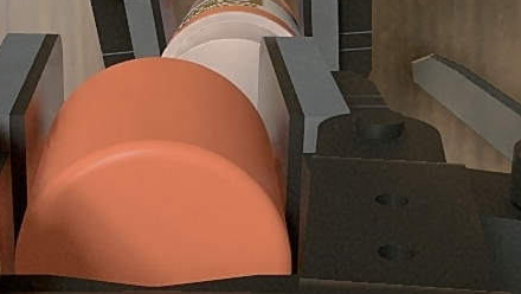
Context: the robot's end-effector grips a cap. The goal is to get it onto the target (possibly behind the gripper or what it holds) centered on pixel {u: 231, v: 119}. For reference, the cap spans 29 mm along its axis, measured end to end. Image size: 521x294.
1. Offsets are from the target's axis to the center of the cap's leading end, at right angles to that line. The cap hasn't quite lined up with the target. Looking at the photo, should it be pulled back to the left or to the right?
It should be pulled back to the right.
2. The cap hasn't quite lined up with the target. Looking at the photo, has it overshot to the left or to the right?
It has overshot to the left.
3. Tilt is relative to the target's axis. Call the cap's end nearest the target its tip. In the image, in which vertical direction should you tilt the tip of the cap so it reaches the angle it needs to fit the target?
Down
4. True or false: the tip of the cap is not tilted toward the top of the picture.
False
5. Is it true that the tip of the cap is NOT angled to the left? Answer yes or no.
no
